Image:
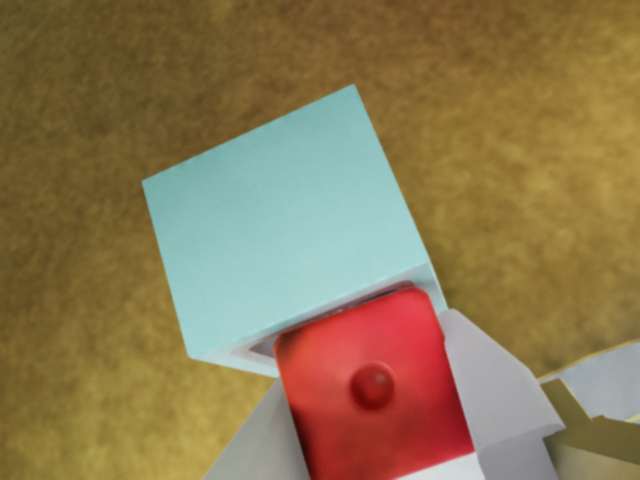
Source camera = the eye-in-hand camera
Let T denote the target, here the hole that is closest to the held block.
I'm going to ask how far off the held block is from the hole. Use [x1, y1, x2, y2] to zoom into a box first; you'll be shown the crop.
[190, 160, 510, 480]
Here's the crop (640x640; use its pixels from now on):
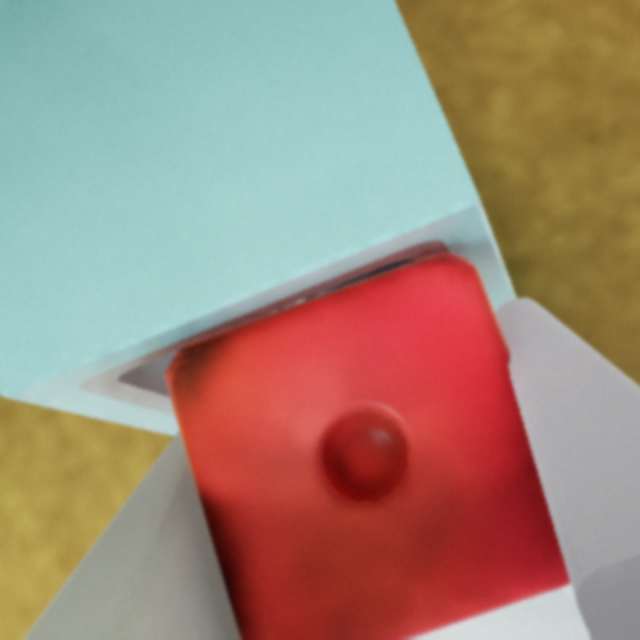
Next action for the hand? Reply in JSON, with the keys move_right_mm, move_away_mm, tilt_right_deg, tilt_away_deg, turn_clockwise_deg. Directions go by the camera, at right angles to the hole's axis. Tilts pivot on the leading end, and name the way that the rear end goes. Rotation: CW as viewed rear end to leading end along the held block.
{"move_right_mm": -4.2, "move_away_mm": 4.6, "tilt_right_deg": 1, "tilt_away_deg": 0, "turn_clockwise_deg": -5}
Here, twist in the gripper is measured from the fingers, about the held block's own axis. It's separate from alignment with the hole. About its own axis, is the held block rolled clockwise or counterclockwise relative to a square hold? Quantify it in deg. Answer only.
5 degrees clockwise
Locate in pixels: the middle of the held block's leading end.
(328, 324)
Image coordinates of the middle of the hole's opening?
(295, 340)
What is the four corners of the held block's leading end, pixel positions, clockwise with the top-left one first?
(155, 348), (462, 238), (469, 304), (221, 392)
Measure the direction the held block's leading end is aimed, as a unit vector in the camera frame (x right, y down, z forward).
[-0.30, -0.89, 0.35]
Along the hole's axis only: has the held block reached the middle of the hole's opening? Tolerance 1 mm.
Yes
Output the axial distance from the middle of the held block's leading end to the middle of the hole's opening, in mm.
1
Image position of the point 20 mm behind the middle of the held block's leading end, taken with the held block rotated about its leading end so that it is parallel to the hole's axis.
(392, 496)
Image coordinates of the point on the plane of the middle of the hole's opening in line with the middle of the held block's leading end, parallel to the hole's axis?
(326, 320)
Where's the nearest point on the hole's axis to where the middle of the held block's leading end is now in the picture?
(297, 345)
